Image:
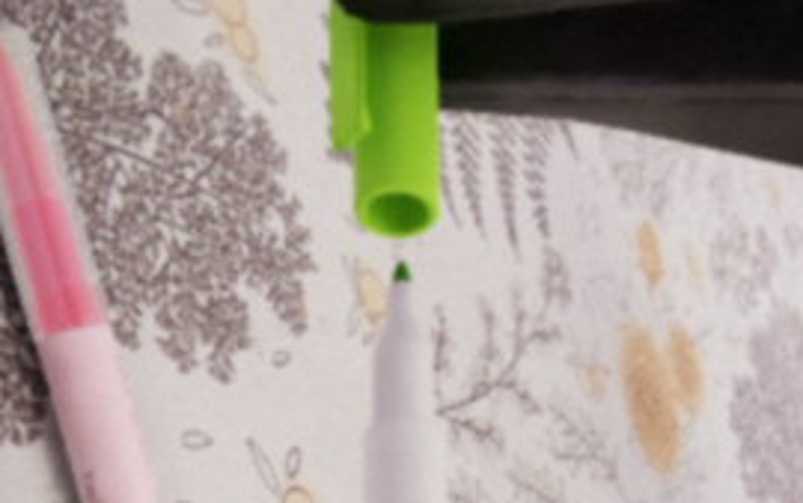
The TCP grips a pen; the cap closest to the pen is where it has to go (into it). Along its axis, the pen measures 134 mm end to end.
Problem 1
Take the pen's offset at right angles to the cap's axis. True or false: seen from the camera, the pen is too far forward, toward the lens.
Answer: True
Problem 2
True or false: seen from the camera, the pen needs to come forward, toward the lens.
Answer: False
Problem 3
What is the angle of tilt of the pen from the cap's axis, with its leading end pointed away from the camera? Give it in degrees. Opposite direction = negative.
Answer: 0
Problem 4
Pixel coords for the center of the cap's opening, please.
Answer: (396, 213)
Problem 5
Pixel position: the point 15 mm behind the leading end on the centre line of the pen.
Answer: (402, 371)
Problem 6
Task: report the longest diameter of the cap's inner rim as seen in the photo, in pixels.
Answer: 65
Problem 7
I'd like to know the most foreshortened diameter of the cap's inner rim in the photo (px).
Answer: 39
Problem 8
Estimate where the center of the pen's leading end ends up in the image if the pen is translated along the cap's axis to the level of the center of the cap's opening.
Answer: (400, 197)
